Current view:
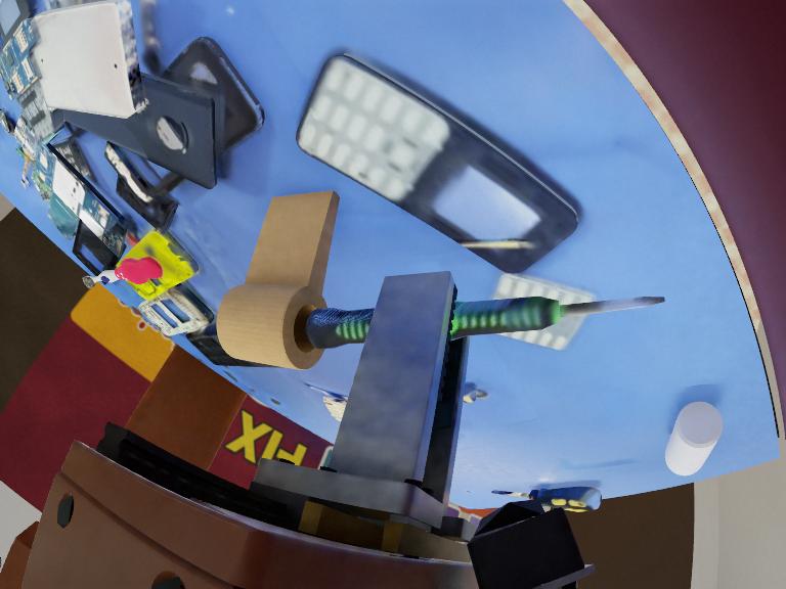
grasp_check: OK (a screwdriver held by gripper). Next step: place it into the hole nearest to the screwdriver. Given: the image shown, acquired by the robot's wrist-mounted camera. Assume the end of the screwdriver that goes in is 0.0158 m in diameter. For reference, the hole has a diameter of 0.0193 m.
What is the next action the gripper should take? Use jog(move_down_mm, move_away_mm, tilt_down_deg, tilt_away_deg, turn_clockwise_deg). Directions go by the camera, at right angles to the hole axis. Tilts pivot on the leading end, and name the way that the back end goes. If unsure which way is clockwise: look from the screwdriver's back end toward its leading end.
jog(-0.1, -0.5, 8, 0, 0)
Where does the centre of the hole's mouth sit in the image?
(308, 328)
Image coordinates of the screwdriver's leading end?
(313, 329)
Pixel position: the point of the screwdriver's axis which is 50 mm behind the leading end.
(435, 320)
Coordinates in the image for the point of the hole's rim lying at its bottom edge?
(305, 352)
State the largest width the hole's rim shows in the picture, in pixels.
48 px
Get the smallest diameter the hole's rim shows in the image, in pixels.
27 px
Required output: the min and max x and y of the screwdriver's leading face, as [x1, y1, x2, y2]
[303, 312, 322, 346]
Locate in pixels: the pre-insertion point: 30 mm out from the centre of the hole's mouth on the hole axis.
(376, 334)
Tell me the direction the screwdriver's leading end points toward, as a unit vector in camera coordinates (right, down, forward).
[-0.93, 0.09, 0.36]
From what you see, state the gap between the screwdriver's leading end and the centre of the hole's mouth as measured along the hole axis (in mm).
2.2 mm
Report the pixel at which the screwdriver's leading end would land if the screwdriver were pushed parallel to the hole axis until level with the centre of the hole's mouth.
(308, 328)
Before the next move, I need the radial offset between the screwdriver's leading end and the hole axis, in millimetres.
0.5 mm
